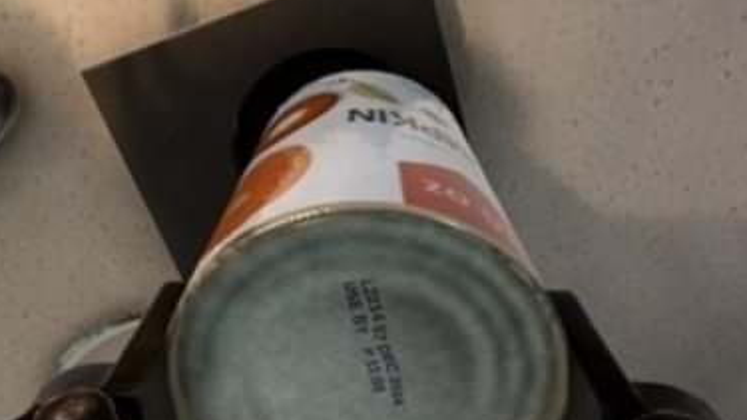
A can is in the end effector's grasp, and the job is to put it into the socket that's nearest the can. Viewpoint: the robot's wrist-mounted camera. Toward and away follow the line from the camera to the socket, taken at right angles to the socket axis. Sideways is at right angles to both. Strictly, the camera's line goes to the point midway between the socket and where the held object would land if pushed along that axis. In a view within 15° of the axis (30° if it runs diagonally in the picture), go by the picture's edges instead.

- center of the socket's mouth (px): (330, 148)
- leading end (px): (361, 175)
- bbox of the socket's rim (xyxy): [232, 48, 428, 237]
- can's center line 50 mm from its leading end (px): (361, 239)
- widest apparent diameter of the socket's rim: 197 px
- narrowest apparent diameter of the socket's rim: 189 px
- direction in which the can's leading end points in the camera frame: [0.08, -0.43, 0.90]

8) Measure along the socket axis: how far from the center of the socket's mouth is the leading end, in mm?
Hard to tell at this size: about 3 to 27 mm. A closer look would settle it.
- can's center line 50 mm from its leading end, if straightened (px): (385, 230)
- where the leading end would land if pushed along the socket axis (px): (353, 158)

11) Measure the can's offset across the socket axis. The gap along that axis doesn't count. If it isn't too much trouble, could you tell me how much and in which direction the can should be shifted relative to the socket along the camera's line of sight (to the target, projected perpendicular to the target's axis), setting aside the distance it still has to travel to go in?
7.0 mm toward the camera

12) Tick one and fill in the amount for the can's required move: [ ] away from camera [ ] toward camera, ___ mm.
Toward camera, 7.0 mm
